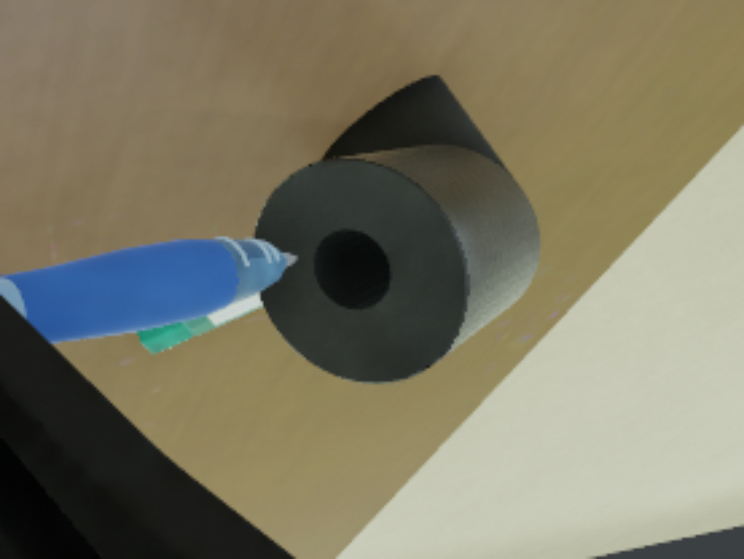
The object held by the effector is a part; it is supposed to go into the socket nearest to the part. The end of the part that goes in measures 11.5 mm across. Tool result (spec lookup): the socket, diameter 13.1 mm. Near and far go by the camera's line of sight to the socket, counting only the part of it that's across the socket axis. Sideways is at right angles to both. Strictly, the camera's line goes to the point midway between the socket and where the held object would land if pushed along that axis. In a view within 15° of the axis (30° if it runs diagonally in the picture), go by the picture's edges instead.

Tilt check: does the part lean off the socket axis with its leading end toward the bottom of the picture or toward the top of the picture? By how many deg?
5° down

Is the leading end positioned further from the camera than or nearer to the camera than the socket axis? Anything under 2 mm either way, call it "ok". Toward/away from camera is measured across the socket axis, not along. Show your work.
Leading end at [295, 257], socket at [351, 269]
Gap along the axis ≈ 9.3 mm
Pushed straight in, it lands at [318, 250]
Its miss has a component of 23.0 px further from the camera
Scale that way ≈ 5.46 px/mm
Offset = 23.0 / 5.46 = 4.2 mm
=> further

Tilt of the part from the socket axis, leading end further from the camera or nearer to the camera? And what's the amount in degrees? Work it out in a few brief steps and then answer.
If it were straight, the part would be seen about 26° from end-on
It's seen about 41° from end-on
Its tail end leans 41 - 26 = 15° further from the camera, so its leading end points nearer to the camera
=> 15° nearer
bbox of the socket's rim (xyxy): [314, 229, 390, 309]
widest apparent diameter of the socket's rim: 84 px
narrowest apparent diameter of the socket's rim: 72 px
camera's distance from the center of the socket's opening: 16.6 cm
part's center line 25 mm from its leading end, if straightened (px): [221, 282]
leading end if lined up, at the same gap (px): [329, 278]
